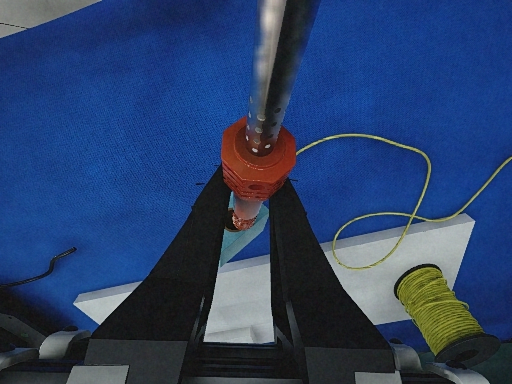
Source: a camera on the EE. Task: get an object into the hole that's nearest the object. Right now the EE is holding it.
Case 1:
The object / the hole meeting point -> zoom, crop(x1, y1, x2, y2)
crop(170, 160, 280, 270)
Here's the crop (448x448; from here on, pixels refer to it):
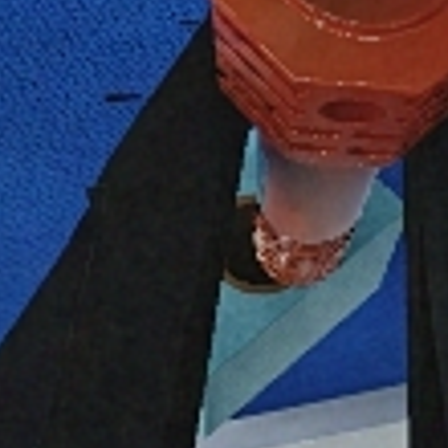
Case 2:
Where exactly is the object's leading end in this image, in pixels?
[299, 243]
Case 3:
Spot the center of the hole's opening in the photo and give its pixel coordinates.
[261, 242]
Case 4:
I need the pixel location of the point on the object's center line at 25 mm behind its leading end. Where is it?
[307, 209]
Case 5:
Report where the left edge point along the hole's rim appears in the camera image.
[215, 235]
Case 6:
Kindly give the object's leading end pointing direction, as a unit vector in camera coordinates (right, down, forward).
[-0.10, 0.34, 0.94]
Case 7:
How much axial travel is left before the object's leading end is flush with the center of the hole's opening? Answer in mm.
3.3 mm
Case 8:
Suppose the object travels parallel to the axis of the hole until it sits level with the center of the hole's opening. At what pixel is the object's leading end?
[298, 250]
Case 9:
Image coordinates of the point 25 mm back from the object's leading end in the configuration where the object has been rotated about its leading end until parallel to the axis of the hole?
[311, 182]
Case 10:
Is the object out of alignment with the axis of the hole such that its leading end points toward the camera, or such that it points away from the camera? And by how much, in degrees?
12° away
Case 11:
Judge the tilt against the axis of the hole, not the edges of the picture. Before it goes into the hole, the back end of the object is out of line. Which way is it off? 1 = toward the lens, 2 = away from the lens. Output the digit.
1
